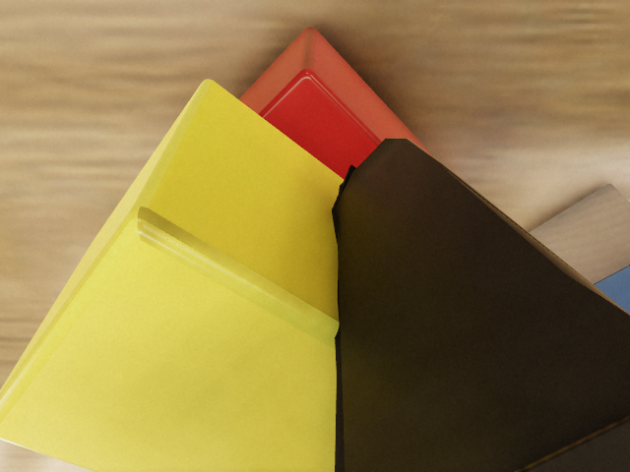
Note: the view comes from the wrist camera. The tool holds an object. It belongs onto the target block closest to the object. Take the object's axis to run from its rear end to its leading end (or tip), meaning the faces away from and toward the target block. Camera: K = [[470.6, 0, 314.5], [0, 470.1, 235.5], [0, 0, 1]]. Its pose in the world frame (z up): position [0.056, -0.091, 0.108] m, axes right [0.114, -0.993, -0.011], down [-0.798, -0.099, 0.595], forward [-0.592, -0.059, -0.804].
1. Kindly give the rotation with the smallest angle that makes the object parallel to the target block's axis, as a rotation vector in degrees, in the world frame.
[-1, -1, 0]

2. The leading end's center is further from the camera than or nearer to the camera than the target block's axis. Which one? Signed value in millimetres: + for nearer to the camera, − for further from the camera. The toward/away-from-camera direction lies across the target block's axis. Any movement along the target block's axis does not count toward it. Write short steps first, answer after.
Leading end at [330, 284], target block at [361, 232]
Gap along the axis ≈ 24.7 mm
Pushed straight on, it lands at [328, 195]
Its miss has a component of 38.6 px nearer to the camera
Scale that way ≈ 4.25 px/mm
Offset = 38.6 / 4.25 = 9.1 mm
So: 9.1

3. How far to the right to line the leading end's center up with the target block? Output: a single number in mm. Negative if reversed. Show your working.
Leading end at [330, 284], target block at [361, 232]
Gap along the axis ≈ 24.7 mm
Pushed straight on, it lands at [328, 195]
Its miss has a component of 30.4 px to the left
Scale that way ≈ 5.14 px/mm
Offset = 30.4 / 5.14 = 5.9 mm
So: 5.9

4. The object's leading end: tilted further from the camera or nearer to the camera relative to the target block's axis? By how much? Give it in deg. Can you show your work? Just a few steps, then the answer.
If it were straight, the object would be seen about 42° from end-on
It's seen about 42° from end-on
Its rear end leans 42 - 42 = 0°
So: 0°

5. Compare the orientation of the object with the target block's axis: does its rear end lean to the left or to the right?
right

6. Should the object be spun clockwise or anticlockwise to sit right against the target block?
clockwise

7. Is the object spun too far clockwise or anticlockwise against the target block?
anticlockwise

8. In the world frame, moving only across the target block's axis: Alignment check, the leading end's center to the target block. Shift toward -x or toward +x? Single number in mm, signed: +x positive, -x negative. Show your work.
Move to the right ≈ 5.9 mm, along [0.21, -0.98, 0.00]
Move further from the camera ≈ 9.1 mm, along [-0.98, -0.21, 0.00]
x: 5.9 × 0.21 + 9.1 × -0.98 = -7.7 mm
So: -7.7

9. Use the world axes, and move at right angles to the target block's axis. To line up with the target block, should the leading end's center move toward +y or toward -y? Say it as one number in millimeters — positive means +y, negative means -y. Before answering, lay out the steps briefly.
Move to the right ≈ 5.9 mm, along [0.21, -0.98, 0.00]
Move further from the camera ≈ 9.1 mm, along [-0.98, -0.21, 0.00]
y: 5.9 × -0.98 + 9.1 × -0.21 = -7.7 mm
So: -7.7

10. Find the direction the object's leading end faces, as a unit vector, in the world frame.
[-0.02, 0.02, -1.00]

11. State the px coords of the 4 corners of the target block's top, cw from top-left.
[306, 64], [512, 274], [397, 342], [189, 183]

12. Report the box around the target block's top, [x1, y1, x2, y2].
[189, 64, 512, 342]

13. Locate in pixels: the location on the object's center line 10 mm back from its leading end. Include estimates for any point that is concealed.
[333, 335]

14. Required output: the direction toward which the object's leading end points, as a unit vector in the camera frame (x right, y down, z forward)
[-0.01, -0.58, 0.81]

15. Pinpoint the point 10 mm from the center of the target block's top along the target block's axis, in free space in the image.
[365, 264]

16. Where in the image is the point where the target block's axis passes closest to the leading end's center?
[372, 324]

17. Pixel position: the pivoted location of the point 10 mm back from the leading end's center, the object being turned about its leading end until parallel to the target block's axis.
[331, 336]
